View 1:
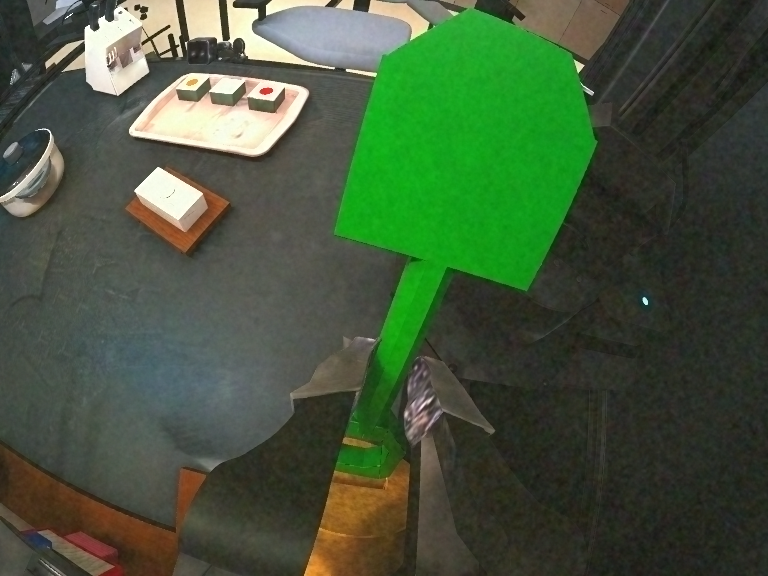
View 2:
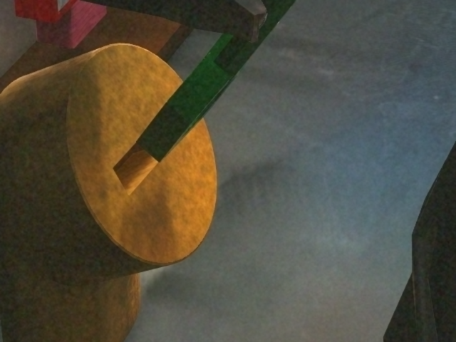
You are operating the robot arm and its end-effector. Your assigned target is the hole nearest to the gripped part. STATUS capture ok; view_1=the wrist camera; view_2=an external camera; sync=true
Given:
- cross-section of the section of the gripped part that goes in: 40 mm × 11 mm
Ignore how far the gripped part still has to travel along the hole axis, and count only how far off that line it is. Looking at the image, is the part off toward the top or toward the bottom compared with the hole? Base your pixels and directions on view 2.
It's off toward the top of the image.
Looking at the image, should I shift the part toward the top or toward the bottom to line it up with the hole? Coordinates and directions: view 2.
Shift it toward the bottom of the image.
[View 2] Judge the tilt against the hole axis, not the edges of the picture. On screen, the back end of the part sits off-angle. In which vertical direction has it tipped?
Up
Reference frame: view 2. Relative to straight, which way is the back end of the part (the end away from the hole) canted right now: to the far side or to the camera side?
Camera side
